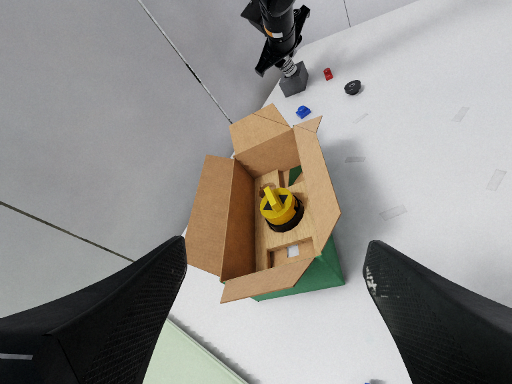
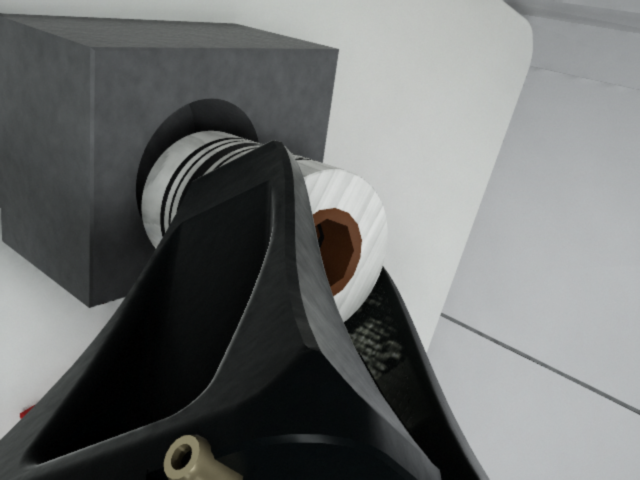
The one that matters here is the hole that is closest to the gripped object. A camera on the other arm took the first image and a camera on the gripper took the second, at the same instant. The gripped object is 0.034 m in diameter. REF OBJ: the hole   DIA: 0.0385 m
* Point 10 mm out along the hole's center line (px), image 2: (229, 188)
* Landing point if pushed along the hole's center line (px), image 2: (194, 194)
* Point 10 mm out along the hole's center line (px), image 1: (289, 70)
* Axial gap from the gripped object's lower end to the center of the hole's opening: 5.0 mm
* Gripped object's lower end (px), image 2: (207, 200)
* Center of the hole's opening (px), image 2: (202, 175)
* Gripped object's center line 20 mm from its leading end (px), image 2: (251, 221)

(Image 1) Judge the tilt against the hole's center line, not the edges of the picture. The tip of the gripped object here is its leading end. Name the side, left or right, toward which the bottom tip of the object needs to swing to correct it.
left

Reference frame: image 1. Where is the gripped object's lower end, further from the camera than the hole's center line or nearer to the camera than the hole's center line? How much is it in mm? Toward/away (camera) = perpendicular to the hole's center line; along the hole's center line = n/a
Nearer, 3.7 mm

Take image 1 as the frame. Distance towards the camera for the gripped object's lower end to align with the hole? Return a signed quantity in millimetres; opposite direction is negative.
-3.7

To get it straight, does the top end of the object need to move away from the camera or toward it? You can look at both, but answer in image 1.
Away
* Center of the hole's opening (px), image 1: (290, 73)
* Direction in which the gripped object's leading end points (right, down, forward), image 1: [0.64, 0.40, 0.66]
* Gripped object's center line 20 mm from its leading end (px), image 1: (287, 65)
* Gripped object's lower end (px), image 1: (291, 71)
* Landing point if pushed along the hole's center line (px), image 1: (292, 73)
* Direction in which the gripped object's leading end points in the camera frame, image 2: [-0.62, -0.28, 0.74]
